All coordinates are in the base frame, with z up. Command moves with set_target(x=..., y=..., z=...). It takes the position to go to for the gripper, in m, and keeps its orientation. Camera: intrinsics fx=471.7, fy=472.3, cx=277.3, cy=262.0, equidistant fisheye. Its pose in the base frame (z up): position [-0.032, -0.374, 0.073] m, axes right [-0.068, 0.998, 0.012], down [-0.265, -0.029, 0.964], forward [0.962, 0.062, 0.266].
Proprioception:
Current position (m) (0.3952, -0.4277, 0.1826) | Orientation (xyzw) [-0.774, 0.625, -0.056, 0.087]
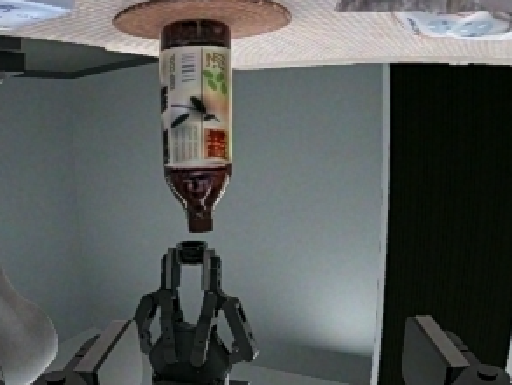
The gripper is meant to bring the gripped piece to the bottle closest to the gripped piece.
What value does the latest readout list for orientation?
[-0.774, 0.625, -0.056, 0.087]
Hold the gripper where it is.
set_target(x=0.3952, y=-0.4277, z=0.1826)
